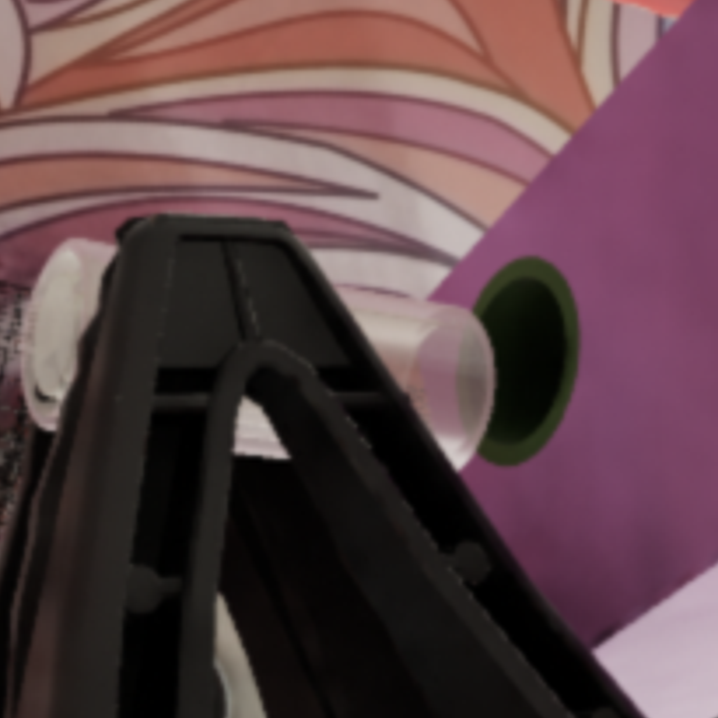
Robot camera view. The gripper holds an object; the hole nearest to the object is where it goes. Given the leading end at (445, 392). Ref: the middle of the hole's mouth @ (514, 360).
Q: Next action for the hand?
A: Shift the object 3.9 mm toward the top of the picture and 8.0 mm away from the viewer. Then slide it straight in.
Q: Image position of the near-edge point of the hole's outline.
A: (564, 368)
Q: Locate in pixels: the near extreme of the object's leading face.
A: (494, 401)
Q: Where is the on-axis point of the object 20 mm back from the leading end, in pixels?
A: (242, 361)
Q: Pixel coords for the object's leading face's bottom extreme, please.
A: (431, 477)
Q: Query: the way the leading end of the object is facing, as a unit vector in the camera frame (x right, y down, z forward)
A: [0.88, 0.15, 0.45]
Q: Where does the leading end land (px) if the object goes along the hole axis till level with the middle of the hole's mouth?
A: (556, 410)
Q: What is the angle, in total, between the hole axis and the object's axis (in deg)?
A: 2
